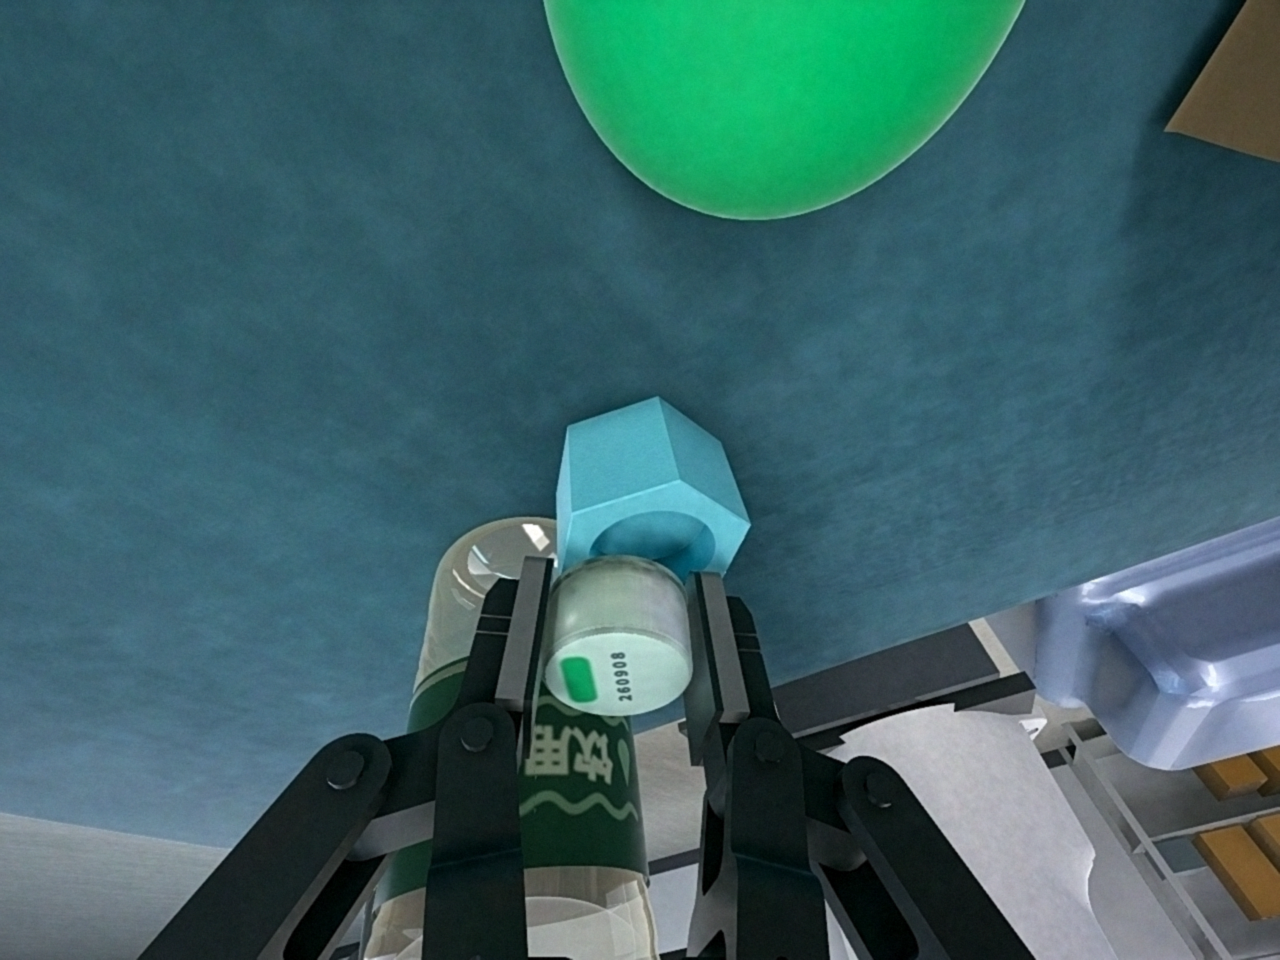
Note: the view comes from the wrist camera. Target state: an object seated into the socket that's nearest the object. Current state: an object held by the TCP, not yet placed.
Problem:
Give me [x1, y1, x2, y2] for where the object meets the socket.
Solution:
[370, 370, 720, 720]
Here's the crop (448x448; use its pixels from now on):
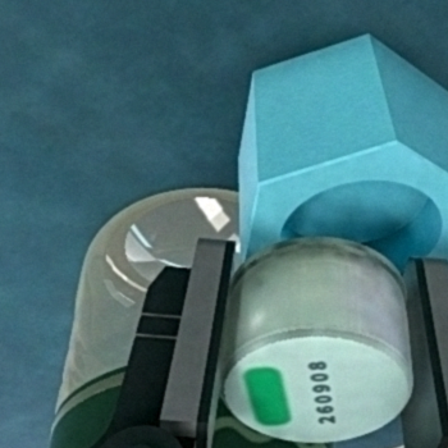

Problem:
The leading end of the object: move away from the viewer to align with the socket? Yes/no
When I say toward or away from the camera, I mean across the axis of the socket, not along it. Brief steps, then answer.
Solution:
Leading end at x=317, y=298, socket at x=361, y=236
Gap along the axis ≈ 18.8 mm
Pushed straight in, it lands at x=309, y=222
Its miss has a component of 21.8 px toward the viewer
Scale that way ≈ 2.97 px/mm
Offset = 21.8 / 2.97 = 7.3 mm
So: yes

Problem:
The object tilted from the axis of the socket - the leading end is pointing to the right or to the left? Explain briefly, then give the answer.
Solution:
Leading end at x=317, y=298
20 mm back along its center line: x=316, y=393
If it were straight, that would be at x=328, y=399
The difference has a component of 10.7 px to the left
At about 5.98 px/mm, that's 10.7 / 5.98 = 1.8 mm
Its back end leans asin(1.8 / 20) = 5° that way, so its leading end points to the right
So: right

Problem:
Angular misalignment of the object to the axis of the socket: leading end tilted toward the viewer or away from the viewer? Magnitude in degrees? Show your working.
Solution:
Leading end at x=317, y=298
20 mm back along its center line: x=316, y=393
If it were straight, that would be at x=328, y=399
The difference has a component of 6.7 px toward the viewer
At about 2.81 px/mm, that's 6.7 / 2.81 = 2.4 mm
Its back end leans asin(2.4 / 20) = 7° that way, so its leading end points away from the viewer
So: 7° away
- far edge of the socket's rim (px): x=366, y=283
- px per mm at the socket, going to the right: 4.6
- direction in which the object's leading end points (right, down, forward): [-0.02, -0.60, 0.80]
